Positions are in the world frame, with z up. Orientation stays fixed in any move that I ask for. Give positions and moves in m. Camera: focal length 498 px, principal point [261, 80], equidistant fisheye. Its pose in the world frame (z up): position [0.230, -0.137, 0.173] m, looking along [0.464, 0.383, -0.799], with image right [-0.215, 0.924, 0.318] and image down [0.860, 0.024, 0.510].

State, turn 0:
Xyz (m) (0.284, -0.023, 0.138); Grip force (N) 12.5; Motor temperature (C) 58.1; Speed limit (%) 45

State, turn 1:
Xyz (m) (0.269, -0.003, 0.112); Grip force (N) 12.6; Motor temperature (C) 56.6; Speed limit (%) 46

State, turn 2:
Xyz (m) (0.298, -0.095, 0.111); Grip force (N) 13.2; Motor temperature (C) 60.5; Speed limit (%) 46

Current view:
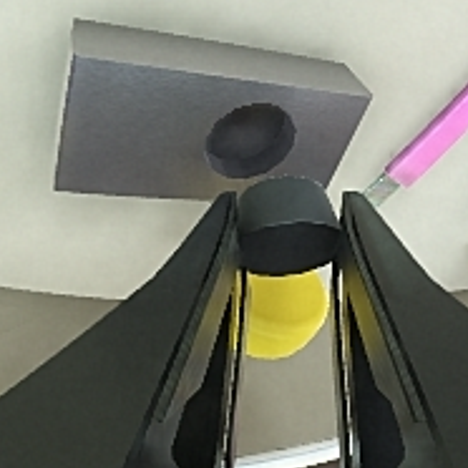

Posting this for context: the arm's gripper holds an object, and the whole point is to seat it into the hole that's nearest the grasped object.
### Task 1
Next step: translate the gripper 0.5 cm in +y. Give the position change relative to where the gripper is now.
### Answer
(0.000, 0.005, 0.000)
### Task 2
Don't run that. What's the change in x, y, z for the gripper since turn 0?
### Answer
(0.014, -0.072, -0.027)
